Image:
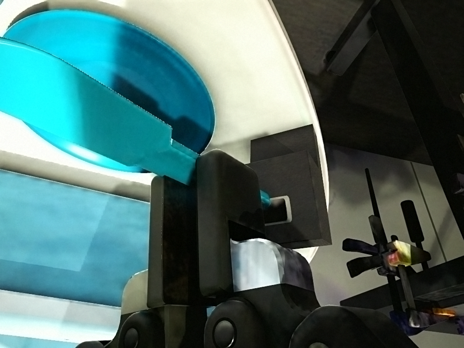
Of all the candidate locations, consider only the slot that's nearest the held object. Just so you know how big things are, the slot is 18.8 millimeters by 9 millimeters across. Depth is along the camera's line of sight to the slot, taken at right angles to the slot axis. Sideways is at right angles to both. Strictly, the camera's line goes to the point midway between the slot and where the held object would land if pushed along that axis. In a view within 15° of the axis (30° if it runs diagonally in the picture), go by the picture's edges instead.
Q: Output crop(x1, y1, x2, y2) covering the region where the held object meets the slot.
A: crop(160, 110, 310, 260)
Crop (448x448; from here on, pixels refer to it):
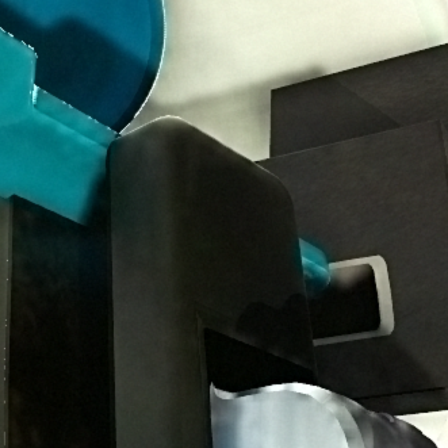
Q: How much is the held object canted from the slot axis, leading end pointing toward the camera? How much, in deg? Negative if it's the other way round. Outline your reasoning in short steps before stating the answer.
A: Leading end at (304, 290)
30 mm back along its center line: (156, 215)
If it were straight, that would be at (206, 234)
The difference has a component of 57.5 px away from the camera
At about 8.29 px/mm, that's 57.5 / 8.29 = 6.9 mm
Its tail end leans asin(6.9 / 30) = 13° that way, so its leading end points toward the camera
Answer: 13
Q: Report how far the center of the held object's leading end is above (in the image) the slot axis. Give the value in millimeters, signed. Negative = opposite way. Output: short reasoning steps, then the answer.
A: Leading end at (304, 290), slot at (309, 306)
Gap along the axis ≈ 4.5 mm
Pushed straight in, it lands at (315, 296)
Its miss has a component of 12.2 px up in the image
Scale that way ≈ 7.52 px/mm
Offset = 12.2 / 7.52 = 1.6 mm
Answer: 1.6
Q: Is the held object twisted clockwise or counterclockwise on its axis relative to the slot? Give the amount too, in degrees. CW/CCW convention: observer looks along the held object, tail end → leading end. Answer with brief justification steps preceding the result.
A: Across its leading end, its midline runs from (302, 278) to (306, 301)
Matched to the slot, that would run from (304, 278) to (305, 301)
So it's rolled about 7° counterclockwise
Answer: Counterclockwise, 7 degrees
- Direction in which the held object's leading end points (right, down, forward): [0.59, 0.34, 0.73]
